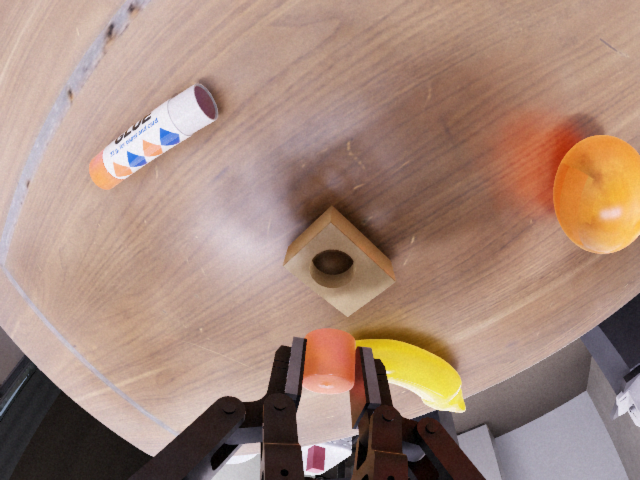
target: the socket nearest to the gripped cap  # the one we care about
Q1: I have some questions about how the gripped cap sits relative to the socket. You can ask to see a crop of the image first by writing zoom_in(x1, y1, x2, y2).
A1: zoom_in(250, 230, 440, 420)
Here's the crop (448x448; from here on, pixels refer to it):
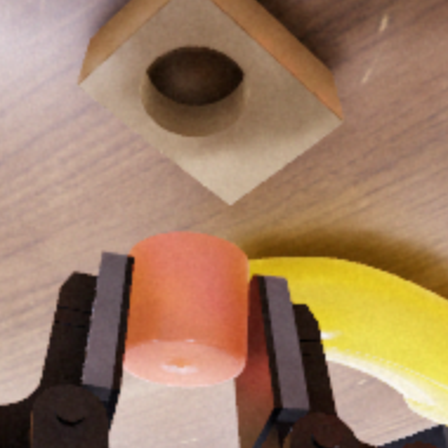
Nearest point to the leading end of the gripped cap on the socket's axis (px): [189, 209]
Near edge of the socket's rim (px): [196, 46]
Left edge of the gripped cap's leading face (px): [127, 260]
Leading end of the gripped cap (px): [188, 264]
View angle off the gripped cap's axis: 59.1 deg
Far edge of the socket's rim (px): [192, 137]

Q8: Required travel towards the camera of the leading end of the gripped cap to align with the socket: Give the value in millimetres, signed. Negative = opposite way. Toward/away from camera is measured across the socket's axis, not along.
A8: 17

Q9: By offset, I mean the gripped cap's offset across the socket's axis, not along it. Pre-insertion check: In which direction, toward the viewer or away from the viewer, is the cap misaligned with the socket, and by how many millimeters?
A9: Away from the viewer, 17 mm
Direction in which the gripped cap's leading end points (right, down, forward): [0.08, -0.64, 0.76]
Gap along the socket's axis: 44 mm
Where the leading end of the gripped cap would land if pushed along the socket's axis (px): [193, 145]
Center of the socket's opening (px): [194, 93]

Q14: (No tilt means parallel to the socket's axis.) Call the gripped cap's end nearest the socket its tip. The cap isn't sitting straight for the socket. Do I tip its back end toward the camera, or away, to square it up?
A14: Toward

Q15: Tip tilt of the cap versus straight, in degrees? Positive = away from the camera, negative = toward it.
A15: -12.2°

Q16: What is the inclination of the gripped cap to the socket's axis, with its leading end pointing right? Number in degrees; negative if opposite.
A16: 1.3

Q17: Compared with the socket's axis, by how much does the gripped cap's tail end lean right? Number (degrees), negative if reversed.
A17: -1.3
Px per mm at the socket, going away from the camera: 3.2
